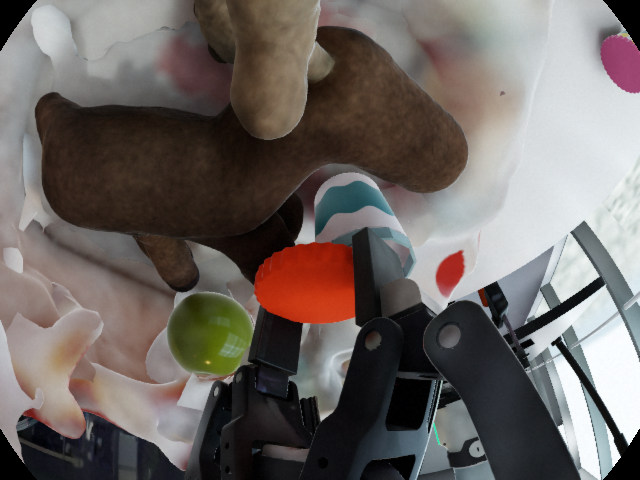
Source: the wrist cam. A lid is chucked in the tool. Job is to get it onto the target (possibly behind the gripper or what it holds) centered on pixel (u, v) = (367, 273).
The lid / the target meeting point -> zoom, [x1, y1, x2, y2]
[170, 130, 490, 450]
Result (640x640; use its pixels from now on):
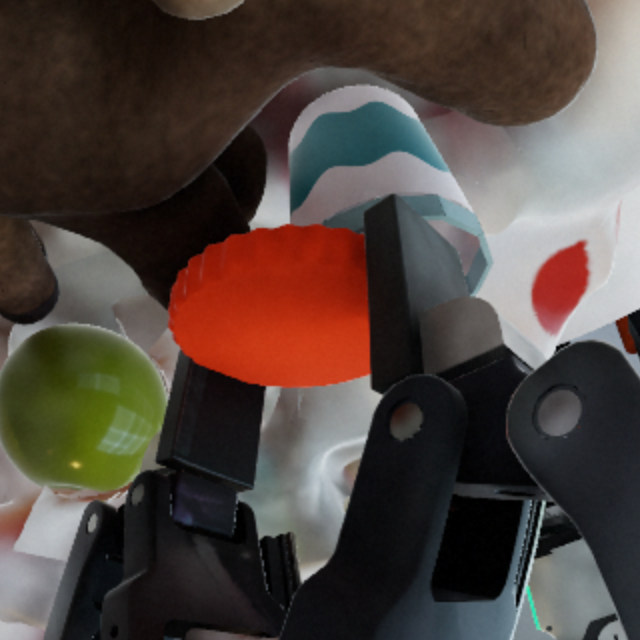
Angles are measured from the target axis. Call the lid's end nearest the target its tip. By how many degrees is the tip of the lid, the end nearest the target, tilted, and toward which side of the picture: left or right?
4° to the right
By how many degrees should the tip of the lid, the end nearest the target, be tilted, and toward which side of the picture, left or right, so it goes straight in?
4° to the left
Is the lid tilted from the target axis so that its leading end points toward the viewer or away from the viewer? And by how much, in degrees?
0°
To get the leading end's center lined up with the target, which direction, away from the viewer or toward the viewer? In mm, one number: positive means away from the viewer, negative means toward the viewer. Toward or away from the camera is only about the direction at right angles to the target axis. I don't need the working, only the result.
6.6
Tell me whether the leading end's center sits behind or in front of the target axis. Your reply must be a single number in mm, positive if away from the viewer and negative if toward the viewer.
-6.6
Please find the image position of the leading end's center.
(298, 305)
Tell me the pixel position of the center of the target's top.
(394, 286)
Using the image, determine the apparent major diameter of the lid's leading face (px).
251
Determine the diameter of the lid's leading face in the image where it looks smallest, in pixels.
138
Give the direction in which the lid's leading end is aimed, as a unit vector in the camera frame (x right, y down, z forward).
[-0.03, -0.74, 0.67]
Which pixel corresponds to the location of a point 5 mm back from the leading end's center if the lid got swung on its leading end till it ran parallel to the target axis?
(300, 325)
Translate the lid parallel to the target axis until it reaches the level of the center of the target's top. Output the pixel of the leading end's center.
(296, 287)
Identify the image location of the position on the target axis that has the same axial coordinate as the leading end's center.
(399, 302)
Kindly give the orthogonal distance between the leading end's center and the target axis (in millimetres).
22.0
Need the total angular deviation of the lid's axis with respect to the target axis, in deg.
4
